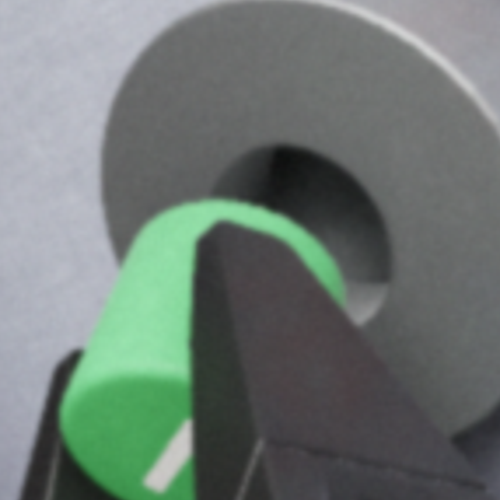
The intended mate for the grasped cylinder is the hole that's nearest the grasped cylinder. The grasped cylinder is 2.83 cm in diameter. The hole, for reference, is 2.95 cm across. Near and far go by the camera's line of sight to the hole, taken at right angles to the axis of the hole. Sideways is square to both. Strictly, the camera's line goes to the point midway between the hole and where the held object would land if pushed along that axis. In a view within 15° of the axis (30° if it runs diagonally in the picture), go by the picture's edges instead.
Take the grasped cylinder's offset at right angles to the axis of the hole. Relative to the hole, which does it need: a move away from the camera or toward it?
away
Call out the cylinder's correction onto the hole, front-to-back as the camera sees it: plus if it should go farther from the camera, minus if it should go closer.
+4.9 mm
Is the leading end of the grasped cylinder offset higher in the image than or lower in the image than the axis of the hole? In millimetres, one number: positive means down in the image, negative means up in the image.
-0.8
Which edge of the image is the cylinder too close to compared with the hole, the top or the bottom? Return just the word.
top
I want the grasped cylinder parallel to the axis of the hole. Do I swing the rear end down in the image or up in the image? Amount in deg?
22 deg up
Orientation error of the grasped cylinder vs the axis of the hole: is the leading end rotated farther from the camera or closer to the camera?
Farther
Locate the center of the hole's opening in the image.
x=295, y=242
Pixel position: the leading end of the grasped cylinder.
x=236, y=282
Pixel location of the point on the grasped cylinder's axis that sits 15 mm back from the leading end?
x=206, y=366
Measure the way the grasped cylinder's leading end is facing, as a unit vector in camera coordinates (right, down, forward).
[0.33, -0.69, 0.64]
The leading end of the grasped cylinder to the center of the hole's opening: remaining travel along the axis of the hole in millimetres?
20.2 mm
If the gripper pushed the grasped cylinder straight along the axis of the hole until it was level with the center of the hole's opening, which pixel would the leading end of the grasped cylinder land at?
x=314, y=221
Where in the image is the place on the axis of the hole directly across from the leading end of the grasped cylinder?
x=218, y=304
